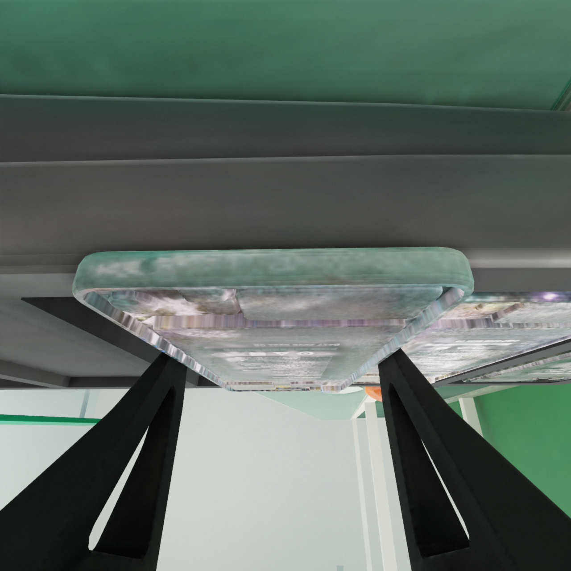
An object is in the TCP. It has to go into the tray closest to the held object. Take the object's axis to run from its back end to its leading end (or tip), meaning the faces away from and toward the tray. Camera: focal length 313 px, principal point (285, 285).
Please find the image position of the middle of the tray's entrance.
(236, 361)
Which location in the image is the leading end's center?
(282, 351)
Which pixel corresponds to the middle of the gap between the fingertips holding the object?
(281, 348)
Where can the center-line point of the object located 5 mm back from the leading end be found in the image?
(282, 363)
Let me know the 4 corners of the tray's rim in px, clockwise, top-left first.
(13, 293), (358, 287), (308, 383), (196, 386)
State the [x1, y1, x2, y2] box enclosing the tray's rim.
[13, 287, 358, 386]
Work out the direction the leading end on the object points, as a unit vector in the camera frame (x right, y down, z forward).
[-0.01, -0.91, 0.42]
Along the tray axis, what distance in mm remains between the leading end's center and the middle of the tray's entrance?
2.1 mm
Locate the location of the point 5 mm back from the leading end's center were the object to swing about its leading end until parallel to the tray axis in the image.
(282, 363)
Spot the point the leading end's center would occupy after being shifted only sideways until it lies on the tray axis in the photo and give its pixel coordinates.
(236, 366)
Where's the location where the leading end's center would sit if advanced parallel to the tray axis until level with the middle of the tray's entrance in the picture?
(282, 346)
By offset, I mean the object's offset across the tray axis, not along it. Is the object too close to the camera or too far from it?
Too close
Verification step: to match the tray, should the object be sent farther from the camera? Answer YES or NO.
YES
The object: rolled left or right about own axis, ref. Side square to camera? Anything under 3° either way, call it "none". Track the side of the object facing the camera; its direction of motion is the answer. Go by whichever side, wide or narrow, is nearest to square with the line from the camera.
none
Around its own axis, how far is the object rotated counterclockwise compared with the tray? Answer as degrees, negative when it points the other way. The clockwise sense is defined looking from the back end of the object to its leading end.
1.0
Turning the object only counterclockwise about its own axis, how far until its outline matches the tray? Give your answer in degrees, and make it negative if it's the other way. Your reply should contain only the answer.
-1.0
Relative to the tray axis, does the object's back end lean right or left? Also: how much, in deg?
left, 0.7°
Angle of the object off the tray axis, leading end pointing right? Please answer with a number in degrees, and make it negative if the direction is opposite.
0.7
